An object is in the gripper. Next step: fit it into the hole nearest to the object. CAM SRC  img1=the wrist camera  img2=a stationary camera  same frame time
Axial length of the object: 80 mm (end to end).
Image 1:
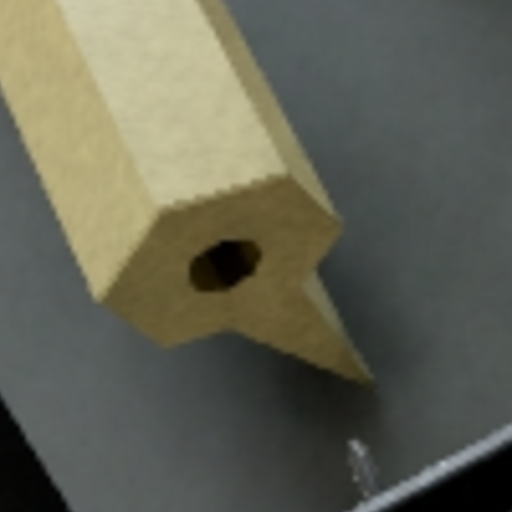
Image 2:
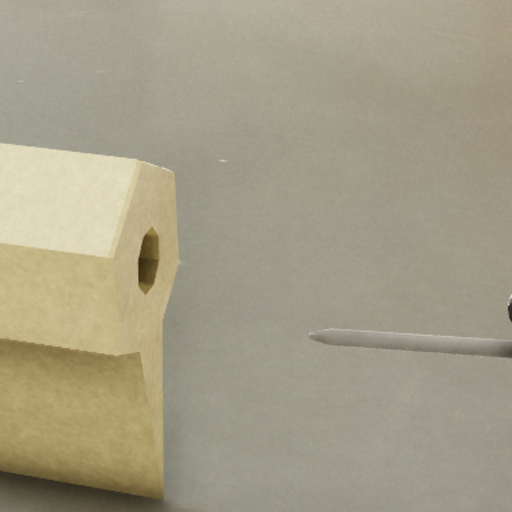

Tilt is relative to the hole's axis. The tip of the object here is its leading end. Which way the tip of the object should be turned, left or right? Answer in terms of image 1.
It should be turned to the left.
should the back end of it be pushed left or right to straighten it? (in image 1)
right
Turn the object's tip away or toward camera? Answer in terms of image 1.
toward
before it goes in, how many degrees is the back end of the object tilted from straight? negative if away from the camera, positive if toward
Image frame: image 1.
+5°
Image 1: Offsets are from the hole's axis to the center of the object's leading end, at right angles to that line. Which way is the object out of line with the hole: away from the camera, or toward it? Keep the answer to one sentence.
It is out of line away from the camera.
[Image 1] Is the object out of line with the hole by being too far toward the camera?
No
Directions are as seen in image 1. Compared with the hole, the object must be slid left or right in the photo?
Left
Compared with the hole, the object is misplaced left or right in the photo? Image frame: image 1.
Right
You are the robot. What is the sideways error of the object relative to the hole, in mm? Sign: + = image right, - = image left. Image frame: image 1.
+3.6 mm
